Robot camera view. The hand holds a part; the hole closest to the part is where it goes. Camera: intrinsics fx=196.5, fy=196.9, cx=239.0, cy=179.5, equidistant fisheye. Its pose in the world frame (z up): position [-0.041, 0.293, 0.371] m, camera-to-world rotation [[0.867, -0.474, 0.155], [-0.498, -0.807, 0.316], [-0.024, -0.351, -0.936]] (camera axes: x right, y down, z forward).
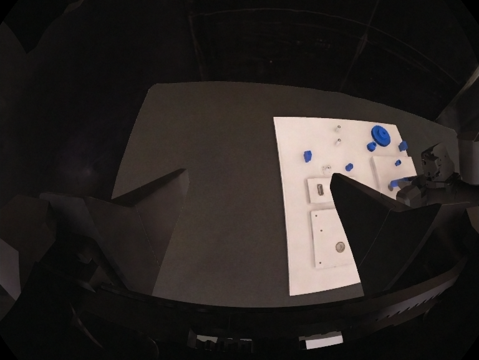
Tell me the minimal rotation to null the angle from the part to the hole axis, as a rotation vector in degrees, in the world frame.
[-11, 8, 0]
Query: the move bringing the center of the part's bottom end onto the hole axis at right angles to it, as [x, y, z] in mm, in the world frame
[-0.6, -5.3, 0.0]
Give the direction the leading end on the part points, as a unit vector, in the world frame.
[0.13, 0.18, -0.97]
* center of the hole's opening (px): (390, 187)
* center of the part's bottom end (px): (392, 183)
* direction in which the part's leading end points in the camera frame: [0.05, 0.13, 0.99]
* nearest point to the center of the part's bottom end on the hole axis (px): (393, 185)
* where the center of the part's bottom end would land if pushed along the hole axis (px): (389, 185)
